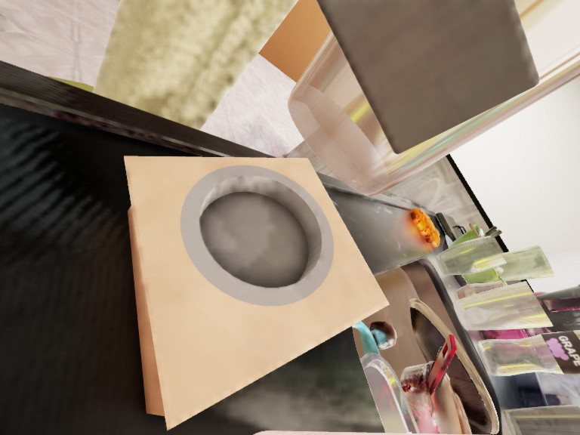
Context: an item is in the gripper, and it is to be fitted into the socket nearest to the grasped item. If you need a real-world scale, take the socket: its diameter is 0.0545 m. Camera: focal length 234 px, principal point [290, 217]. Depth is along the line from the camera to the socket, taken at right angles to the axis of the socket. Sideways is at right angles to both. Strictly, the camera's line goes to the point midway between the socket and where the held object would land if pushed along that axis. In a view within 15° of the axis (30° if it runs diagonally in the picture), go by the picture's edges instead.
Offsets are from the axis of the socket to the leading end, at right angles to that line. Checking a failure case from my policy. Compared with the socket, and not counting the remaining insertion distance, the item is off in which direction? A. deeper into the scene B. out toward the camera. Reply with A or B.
A
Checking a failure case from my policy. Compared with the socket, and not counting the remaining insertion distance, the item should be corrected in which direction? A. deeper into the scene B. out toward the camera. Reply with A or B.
B
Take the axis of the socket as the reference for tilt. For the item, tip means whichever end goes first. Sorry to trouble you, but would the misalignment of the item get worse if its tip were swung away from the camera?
No
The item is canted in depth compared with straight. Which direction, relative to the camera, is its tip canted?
Toward the camera
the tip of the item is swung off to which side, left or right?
left
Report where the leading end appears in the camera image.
[335, 146]
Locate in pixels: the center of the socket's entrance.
[266, 224]
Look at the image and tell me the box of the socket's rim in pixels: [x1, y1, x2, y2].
[199, 175, 321, 287]
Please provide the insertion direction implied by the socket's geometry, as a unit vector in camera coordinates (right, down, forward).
[-0.41, 0.53, 0.74]
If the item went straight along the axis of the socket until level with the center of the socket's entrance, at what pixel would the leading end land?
[298, 196]
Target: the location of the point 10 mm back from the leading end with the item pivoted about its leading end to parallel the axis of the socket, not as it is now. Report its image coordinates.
[350, 125]
